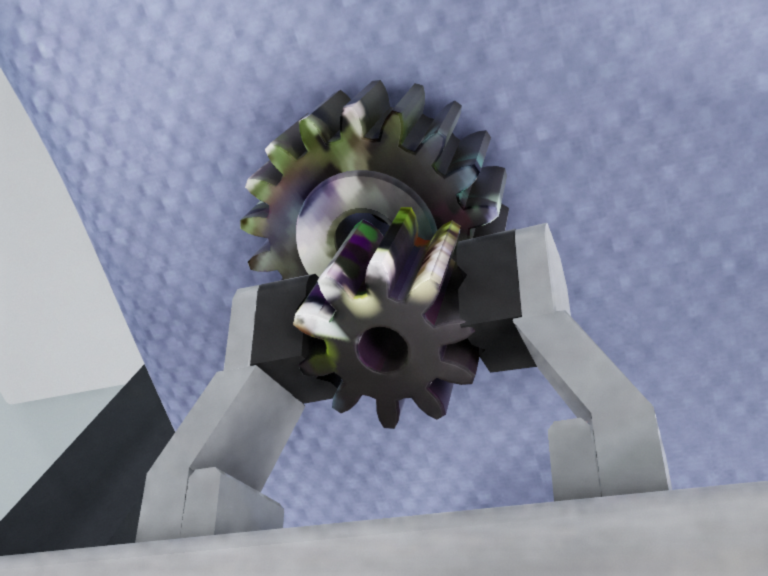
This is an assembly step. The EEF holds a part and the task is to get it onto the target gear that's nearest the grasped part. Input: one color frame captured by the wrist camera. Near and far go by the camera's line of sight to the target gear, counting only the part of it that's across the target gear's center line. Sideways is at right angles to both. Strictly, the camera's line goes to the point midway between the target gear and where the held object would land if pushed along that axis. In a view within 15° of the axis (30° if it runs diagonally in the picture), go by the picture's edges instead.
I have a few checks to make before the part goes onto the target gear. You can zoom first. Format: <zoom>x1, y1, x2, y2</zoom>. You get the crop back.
<zoom>180, 50, 540, 410</zoom>
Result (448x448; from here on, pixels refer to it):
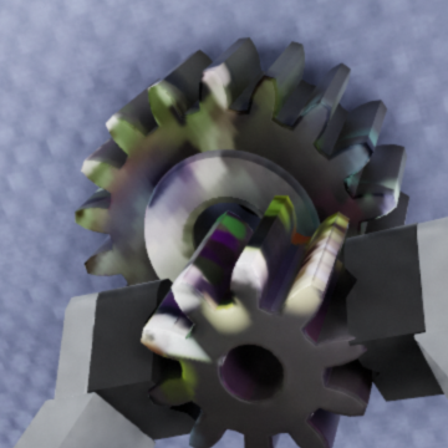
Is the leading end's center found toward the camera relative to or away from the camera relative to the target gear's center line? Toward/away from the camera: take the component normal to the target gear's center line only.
Away
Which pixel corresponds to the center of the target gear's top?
x=229, y=242
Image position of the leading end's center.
x=287, y=290
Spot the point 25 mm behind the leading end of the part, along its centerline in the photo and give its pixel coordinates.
x=251, y=373
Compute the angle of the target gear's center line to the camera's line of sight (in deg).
26°
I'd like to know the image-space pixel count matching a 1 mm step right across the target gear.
6.7
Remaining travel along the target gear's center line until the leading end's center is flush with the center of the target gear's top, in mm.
3 mm
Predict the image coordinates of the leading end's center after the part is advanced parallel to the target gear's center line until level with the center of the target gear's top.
x=290, y=283
